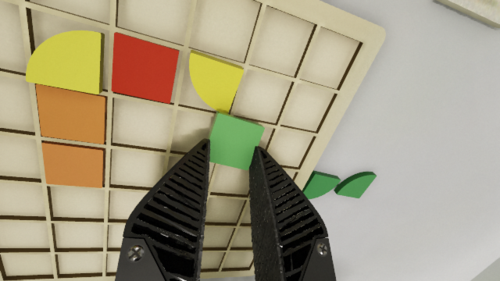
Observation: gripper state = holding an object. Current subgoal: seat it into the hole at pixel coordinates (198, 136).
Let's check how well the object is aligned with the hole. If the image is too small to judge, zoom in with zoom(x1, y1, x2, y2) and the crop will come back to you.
zoom(120, 20, 340, 240)
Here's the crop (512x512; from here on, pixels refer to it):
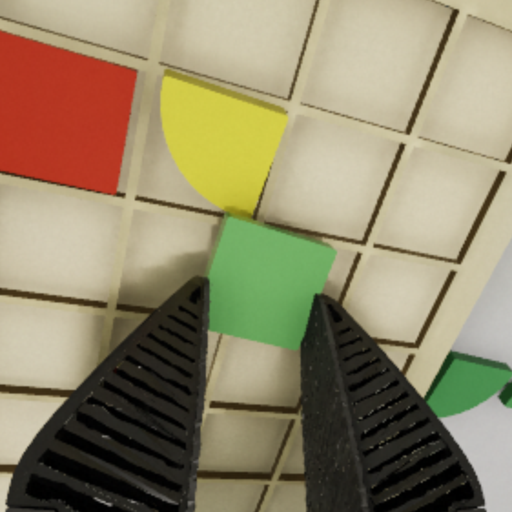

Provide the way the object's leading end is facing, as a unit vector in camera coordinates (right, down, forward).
[-0.26, -0.34, 0.90]

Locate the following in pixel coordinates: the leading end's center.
[261, 280]

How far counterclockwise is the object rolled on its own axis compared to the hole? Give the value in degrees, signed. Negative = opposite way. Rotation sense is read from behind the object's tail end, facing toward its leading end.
-6

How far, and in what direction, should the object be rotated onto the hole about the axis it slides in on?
6 degrees counterclockwise

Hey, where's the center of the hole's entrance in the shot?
[183, 271]

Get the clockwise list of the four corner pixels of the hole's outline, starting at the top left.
[132, 207], [253, 231], [225, 324], [114, 310]

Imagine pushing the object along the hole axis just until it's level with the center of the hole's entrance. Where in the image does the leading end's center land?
[254, 258]

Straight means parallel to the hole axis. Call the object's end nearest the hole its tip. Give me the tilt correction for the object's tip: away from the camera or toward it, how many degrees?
Toward the camera, 9°

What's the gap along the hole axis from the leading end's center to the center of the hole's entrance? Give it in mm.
11.0 mm

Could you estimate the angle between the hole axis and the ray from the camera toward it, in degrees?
29°

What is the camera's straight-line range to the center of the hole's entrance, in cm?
13.3 cm

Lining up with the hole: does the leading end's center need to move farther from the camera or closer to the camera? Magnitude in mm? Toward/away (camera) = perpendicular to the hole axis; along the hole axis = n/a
Farther, 0.1 mm

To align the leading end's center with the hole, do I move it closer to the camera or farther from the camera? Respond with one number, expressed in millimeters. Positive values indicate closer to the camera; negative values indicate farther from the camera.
-0.1
